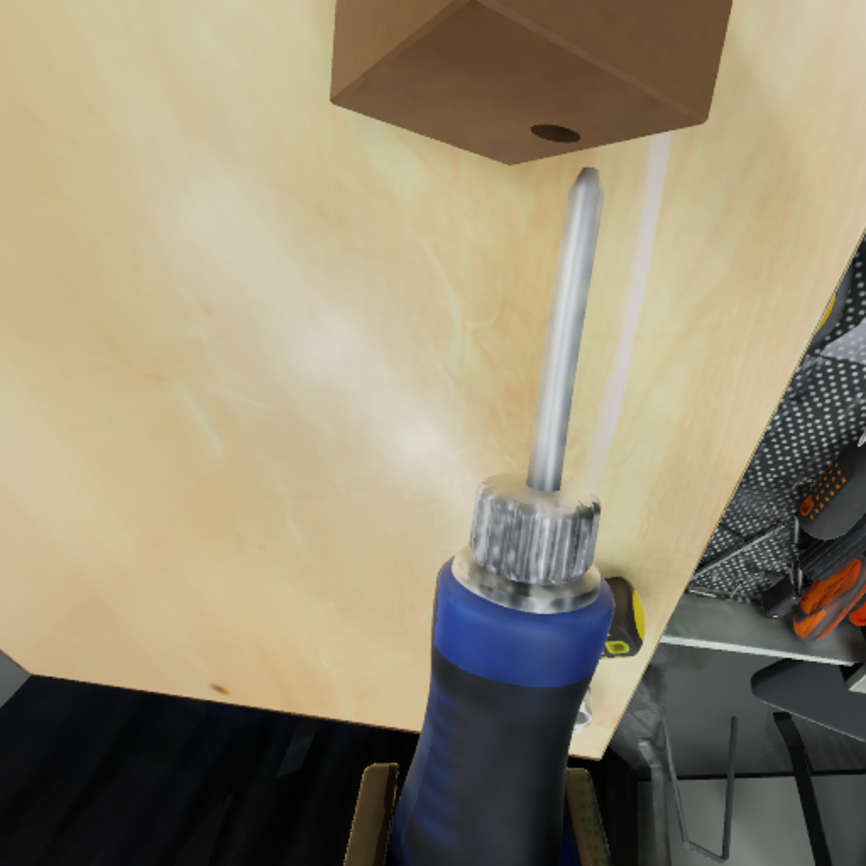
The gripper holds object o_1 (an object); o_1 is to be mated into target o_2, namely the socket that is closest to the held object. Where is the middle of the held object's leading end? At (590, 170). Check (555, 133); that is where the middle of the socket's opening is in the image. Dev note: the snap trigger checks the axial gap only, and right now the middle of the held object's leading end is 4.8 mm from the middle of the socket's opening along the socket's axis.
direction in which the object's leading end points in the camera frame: [0.17, -0.98, -0.14]
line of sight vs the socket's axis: 74 degrees
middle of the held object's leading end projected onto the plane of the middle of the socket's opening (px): (595, 140)
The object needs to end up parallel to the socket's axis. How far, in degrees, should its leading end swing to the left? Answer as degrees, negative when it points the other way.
1
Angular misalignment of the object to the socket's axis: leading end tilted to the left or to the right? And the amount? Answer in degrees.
1 degree right
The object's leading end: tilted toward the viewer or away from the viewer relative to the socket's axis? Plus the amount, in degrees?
5 degrees away
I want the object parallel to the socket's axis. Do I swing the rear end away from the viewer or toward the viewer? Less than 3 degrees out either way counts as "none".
away
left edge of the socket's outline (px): (530, 129)
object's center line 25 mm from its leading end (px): (565, 314)
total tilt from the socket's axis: 5 degrees
